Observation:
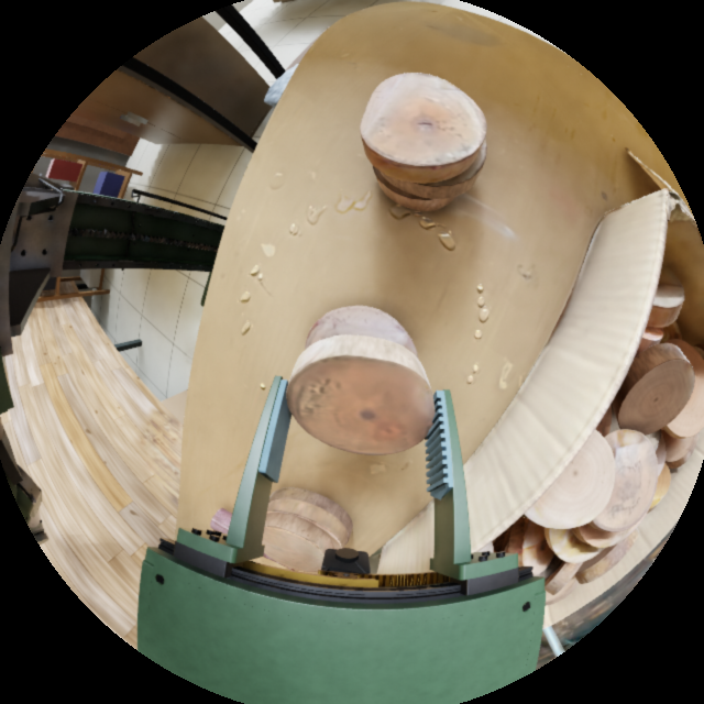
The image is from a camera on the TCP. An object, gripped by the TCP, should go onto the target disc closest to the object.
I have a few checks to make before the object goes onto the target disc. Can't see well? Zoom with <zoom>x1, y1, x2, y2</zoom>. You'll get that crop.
<zoom>240, 230, 490, 480</zoom>
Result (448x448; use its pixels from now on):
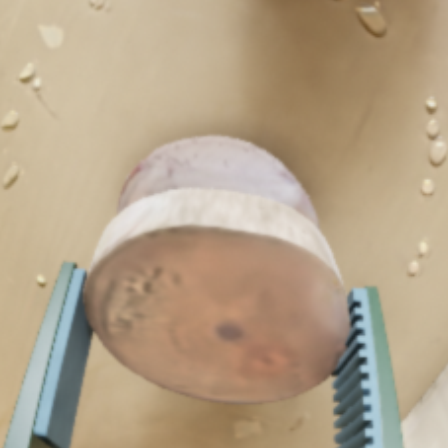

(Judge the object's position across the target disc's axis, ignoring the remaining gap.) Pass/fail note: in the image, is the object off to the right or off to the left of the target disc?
Off to the right

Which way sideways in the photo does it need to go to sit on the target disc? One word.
left

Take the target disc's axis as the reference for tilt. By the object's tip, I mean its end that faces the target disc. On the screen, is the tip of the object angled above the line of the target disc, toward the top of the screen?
Yes

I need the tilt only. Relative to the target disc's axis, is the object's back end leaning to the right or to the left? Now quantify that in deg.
7.2 degrees right

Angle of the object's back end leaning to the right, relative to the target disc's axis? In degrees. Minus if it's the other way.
+7.2

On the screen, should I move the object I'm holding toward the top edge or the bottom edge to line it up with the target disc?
top

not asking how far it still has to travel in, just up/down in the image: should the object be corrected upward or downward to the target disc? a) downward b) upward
b

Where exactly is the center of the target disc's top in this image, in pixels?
(213, 238)

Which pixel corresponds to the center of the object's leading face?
(217, 289)

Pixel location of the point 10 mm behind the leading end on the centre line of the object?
(215, 311)

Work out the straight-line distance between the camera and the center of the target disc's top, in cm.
15.1 cm

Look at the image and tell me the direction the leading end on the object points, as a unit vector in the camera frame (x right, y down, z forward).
[0.09, -0.49, 0.87]

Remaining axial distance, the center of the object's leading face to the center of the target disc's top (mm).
21.3 mm

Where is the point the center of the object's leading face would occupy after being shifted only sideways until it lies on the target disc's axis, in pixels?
(198, 256)

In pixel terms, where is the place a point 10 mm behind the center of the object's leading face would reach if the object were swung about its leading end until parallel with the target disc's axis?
(210, 302)

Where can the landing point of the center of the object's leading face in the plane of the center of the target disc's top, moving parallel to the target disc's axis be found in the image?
(229, 267)
